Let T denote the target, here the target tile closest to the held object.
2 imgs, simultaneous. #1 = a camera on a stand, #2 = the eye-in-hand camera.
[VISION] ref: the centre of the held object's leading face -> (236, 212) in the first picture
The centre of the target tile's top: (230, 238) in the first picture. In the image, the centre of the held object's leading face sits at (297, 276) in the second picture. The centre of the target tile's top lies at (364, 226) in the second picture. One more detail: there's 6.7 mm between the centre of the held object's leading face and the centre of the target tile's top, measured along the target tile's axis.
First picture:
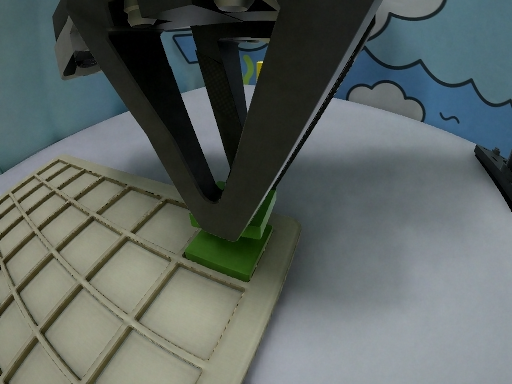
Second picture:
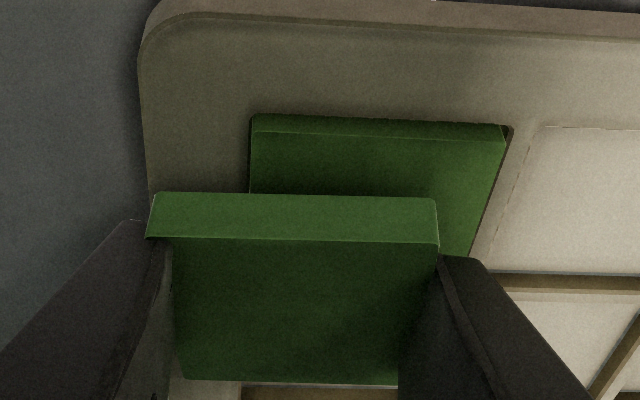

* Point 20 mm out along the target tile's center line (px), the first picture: (227, 193)
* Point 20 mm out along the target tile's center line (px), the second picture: (382, 390)
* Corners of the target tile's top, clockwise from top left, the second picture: (250, 129), (510, 142), (452, 301), (244, 295)
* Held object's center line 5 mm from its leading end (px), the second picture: (294, 318)
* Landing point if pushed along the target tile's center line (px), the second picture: (296, 228)
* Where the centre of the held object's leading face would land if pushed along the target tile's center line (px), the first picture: (237, 225)

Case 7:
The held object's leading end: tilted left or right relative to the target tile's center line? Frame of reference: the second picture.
Right

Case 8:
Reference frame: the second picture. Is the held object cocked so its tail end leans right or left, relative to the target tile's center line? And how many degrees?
Left, 4.2 degrees

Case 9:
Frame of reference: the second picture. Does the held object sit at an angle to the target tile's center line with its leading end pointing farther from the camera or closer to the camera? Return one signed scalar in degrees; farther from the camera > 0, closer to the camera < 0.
-3.1

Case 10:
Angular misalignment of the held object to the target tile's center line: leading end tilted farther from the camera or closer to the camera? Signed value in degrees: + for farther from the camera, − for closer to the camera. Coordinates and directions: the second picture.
-3.1

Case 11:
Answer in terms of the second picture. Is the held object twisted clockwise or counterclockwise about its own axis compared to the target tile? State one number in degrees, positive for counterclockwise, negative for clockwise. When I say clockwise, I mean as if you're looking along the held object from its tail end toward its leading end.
5.3

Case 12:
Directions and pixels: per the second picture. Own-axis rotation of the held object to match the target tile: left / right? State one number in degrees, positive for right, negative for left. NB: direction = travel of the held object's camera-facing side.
5.3
